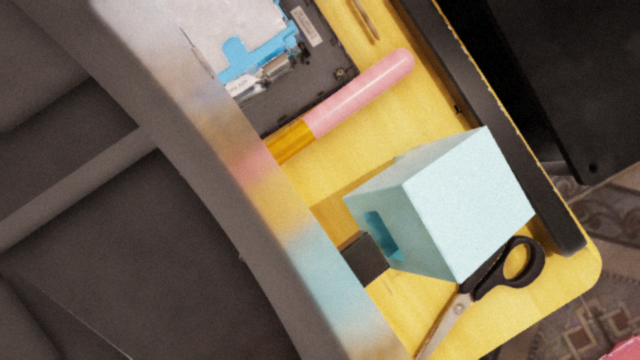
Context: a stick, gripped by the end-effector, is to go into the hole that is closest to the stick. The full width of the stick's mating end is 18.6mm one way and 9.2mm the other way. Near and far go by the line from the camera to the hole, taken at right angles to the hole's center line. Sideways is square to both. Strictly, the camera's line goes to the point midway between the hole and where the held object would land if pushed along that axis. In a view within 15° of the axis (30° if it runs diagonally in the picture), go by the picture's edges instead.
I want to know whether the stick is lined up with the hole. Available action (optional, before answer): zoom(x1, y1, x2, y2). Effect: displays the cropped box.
zoom(330, 170, 440, 280)
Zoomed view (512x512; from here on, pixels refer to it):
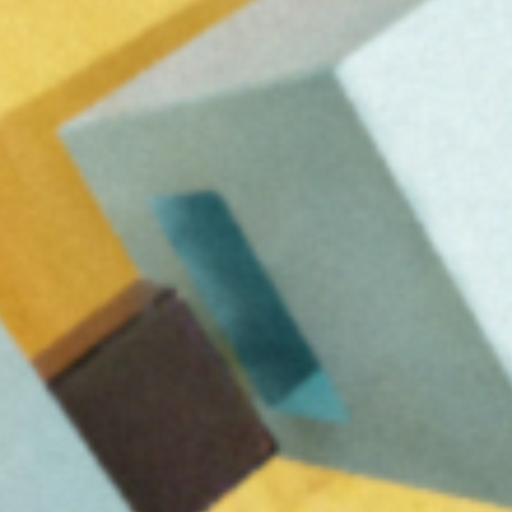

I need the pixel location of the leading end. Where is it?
(212, 359)

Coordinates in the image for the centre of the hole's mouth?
(244, 306)

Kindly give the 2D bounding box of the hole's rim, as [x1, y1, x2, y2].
[144, 190, 354, 424]

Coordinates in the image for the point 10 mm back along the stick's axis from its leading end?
(126, 425)

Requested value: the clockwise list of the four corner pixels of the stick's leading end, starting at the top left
(143, 273), (176, 284), (286, 450), (246, 428)

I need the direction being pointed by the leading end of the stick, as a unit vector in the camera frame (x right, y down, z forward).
[0.81, -0.56, 0.18]

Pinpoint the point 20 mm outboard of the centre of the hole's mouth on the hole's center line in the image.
(74, 435)

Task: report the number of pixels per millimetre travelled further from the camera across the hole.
4.6

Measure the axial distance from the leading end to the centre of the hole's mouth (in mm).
3.8 mm

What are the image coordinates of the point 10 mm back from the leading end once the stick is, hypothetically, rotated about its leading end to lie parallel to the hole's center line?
(130, 422)

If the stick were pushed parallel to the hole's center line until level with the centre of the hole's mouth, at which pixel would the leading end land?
(242, 336)

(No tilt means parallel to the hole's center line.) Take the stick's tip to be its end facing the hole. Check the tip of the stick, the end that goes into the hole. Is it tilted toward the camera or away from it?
Toward the camera

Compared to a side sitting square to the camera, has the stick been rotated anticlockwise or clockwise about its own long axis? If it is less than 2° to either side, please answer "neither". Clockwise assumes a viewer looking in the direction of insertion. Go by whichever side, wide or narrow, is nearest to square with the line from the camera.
clockwise

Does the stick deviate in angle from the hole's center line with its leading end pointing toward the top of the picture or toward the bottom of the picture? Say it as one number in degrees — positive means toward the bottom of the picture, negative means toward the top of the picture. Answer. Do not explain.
-0.1

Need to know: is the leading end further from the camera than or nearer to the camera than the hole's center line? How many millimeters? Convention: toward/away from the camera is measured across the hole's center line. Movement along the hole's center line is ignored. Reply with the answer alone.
further, 4.6 mm

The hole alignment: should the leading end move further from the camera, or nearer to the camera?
nearer

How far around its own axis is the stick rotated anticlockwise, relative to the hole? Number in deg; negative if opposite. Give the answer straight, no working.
-0.6

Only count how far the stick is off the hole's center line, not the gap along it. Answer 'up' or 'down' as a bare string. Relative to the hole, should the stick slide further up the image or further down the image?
up
